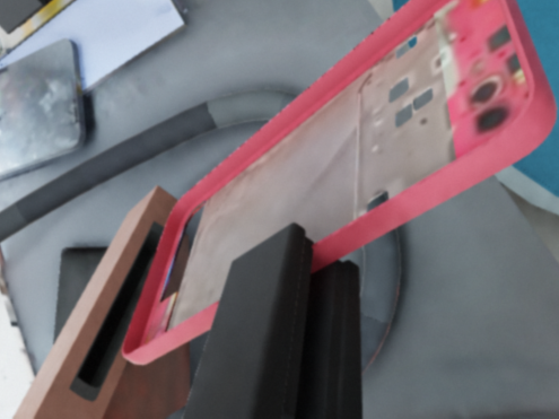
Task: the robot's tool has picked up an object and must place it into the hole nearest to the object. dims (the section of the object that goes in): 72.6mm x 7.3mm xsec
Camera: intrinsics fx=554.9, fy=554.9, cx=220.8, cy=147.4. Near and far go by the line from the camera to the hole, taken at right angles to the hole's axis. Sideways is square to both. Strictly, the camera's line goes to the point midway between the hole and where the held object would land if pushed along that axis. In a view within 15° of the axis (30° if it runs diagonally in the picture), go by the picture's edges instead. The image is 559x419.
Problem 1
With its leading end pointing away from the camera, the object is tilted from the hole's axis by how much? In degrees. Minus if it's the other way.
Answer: -1
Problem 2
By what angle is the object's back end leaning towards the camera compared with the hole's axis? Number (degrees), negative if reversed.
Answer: -1
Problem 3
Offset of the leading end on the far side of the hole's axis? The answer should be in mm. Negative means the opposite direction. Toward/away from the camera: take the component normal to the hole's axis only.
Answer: -4.4
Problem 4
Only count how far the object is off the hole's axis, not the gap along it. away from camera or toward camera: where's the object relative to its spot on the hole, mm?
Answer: toward camera, 4.4 mm
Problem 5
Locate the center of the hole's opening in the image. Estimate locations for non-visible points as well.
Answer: x=127, y=300
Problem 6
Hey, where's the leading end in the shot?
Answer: x=155, y=278
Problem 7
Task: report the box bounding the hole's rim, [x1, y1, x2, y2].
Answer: [76, 229, 168, 390]
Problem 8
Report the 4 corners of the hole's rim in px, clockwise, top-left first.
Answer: x=151, y=229, x=168, y=240, x=98, y=390, x=76, y=377
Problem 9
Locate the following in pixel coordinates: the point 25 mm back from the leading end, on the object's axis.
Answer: x=191, y=252
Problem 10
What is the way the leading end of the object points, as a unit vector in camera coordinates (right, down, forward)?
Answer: [-0.58, 0.52, 0.63]
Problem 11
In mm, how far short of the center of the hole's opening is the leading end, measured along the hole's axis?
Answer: 30.4 mm
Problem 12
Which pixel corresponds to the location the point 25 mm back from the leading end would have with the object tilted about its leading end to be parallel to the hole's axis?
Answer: x=190, y=253
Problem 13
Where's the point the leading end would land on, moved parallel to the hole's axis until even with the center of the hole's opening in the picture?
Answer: x=119, y=304
